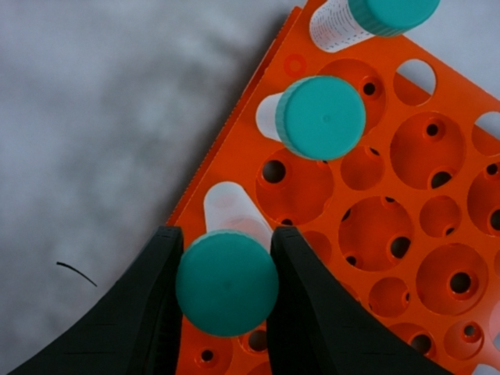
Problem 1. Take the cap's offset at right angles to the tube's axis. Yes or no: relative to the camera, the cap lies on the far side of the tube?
Yes

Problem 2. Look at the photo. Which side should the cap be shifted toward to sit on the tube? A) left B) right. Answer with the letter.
B

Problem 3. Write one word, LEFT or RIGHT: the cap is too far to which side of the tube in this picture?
LEFT

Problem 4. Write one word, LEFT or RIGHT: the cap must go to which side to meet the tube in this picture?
RIGHT

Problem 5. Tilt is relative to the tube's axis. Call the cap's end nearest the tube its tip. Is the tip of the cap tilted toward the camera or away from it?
away

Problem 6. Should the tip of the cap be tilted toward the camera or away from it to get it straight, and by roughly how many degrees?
Toward the camera, 11°
